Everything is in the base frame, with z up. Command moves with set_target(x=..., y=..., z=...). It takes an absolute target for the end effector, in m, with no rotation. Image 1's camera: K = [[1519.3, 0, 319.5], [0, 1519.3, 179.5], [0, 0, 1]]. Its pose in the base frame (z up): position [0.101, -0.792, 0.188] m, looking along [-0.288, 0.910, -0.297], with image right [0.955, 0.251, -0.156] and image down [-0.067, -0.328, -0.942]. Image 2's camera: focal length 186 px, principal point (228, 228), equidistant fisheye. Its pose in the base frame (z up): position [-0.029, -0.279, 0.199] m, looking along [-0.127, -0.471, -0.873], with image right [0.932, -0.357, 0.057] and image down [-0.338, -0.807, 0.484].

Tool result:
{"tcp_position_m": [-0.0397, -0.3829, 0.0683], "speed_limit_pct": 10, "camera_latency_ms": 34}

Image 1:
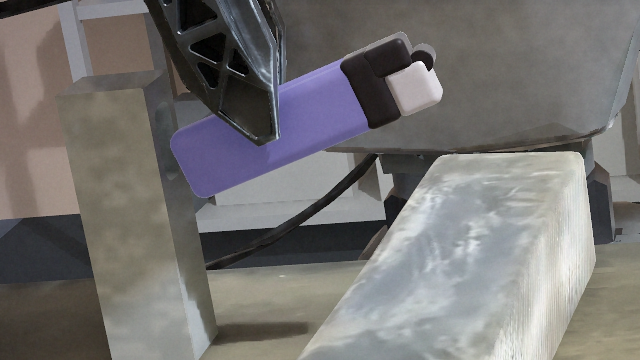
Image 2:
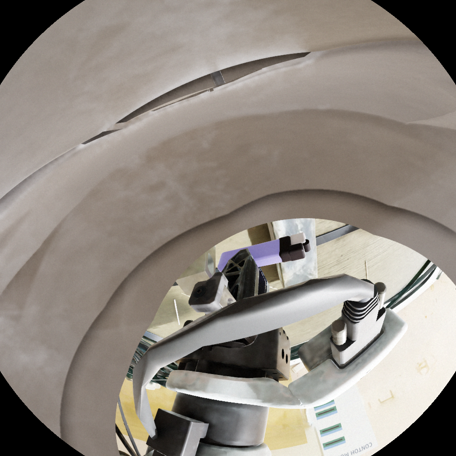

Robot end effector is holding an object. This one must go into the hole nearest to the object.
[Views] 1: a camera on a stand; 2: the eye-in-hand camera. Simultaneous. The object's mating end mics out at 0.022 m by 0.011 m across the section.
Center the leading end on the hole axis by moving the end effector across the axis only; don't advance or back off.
set_target(x=-0.0397, y=-0.3755, z=0.0749)
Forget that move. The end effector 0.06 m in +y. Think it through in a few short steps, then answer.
Now at [-0.0397, -0.3829, 0.0683]
Move by [0.0000, 0.0600, 0.0000]
x: -0.0397 + 0.0000 = -0.0397
y: -0.3829 + 0.0600 = -0.3229
z: 0.0683 + 0.0000 = 0.0683
Final answer: set_target(x=-0.0397, y=-0.3229, z=0.0683)
